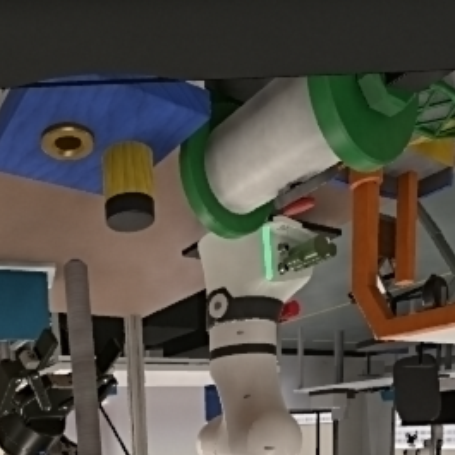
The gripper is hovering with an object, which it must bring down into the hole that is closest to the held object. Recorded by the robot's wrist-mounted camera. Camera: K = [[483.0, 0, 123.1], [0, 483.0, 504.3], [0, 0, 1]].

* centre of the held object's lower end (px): [75, 262]
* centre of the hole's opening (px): [68, 146]
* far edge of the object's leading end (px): [75, 267]
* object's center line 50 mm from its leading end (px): [86, 411]
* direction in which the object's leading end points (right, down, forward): [-0.08, -1.00, 0.00]
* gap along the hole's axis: 33 mm
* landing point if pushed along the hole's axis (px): [67, 153]
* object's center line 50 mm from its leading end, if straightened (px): [84, 414]
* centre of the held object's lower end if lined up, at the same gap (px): [75, 257]
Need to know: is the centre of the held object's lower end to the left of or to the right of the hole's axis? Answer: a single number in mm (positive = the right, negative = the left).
0
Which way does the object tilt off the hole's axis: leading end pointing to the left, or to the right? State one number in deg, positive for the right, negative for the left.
-1
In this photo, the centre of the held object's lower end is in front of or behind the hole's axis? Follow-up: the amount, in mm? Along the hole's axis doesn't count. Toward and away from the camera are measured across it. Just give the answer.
behind, 4 mm
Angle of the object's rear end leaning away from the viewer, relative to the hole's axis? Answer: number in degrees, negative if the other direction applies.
-8
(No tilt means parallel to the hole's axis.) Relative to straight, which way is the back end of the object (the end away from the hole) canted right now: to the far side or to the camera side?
Camera side
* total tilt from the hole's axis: 8°
